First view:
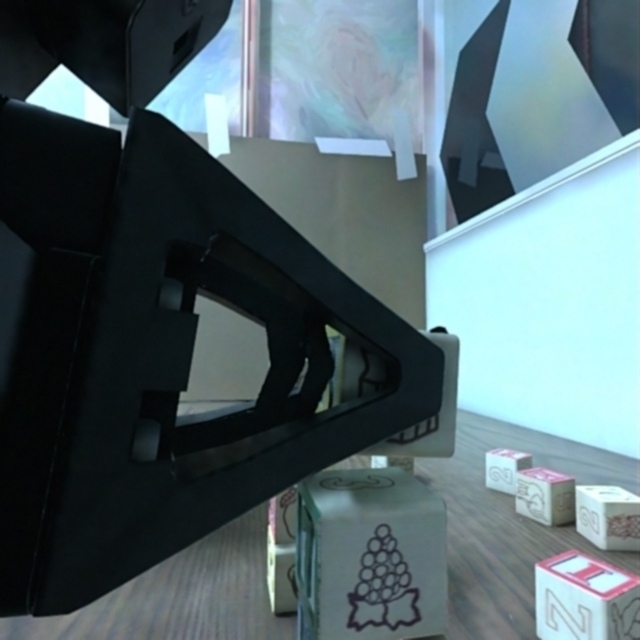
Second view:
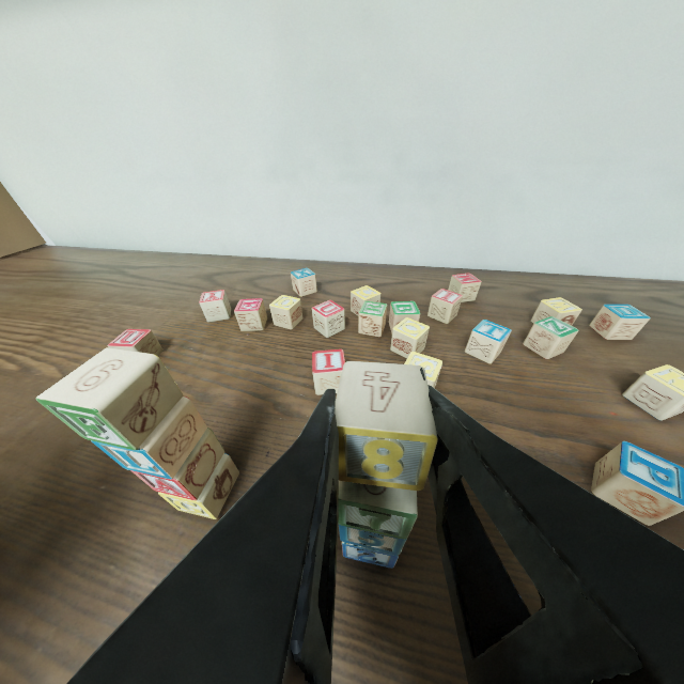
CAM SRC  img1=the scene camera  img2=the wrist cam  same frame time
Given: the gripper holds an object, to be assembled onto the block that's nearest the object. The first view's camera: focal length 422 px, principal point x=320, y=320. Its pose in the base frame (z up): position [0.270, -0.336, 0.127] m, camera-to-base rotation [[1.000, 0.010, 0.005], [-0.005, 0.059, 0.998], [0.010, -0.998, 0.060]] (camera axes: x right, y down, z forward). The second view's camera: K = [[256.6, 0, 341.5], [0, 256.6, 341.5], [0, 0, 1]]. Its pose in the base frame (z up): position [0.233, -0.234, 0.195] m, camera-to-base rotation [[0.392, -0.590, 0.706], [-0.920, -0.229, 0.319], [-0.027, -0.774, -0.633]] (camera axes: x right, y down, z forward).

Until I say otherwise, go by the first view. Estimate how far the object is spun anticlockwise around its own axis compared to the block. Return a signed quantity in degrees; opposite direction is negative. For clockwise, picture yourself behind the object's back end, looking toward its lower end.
3

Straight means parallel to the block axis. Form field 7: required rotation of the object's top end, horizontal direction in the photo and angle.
Left, 4°

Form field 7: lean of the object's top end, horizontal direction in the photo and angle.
Right, 4°

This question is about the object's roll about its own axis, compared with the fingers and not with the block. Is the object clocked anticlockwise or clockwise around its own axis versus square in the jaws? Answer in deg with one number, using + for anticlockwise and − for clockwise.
-8

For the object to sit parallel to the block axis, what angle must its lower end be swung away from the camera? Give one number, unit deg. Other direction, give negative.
3

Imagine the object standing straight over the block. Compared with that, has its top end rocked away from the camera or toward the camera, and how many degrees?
Away from the camera, 3 degrees.
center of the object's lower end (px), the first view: x=372, y=445
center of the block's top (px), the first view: x=364, y=483
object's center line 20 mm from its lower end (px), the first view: x=377, y=368
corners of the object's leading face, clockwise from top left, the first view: x=303, y=433, x=399, y=437, x=454, y=460, x=334, y=457
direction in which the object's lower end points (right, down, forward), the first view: [-0.08, 0.99, -0.10]
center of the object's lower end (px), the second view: x=379, y=447
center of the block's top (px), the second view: x=378, y=464
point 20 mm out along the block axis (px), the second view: x=382, y=438
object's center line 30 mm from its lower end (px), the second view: x=383, y=391
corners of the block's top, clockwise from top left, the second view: x=349, y=426, x=415, y=436, x=417, y=515, x=335, y=498
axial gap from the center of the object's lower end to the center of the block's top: 9.3 mm
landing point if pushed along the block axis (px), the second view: x=377, y=458
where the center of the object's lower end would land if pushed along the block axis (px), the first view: x=371, y=481
